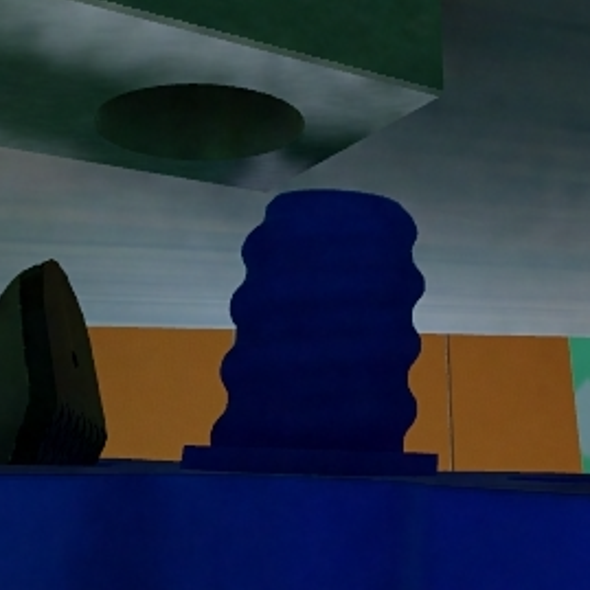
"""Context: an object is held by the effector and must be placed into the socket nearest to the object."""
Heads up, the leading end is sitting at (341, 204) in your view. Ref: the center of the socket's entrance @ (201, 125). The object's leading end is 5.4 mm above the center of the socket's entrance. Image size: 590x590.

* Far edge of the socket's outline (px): (204, 161)
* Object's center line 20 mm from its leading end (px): (322, 386)
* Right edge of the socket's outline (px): (305, 125)
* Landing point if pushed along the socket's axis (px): (341, 160)
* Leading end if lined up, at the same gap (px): (196, 172)
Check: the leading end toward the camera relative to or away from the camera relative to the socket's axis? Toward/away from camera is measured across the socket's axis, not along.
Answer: Away
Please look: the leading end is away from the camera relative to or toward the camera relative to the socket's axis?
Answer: Away
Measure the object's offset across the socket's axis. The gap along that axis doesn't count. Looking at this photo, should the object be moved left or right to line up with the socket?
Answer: It should be moved left.
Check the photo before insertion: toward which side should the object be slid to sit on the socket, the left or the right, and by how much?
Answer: The left, 16.4 mm
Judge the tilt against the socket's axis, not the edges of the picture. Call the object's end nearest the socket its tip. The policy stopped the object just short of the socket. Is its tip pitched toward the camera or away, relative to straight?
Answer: Its tip is pitched toward the camera.
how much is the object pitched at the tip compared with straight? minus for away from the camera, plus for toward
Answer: +6.4°
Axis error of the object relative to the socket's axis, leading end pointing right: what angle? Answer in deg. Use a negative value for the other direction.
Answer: 4.8
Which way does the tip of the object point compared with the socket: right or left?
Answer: Right
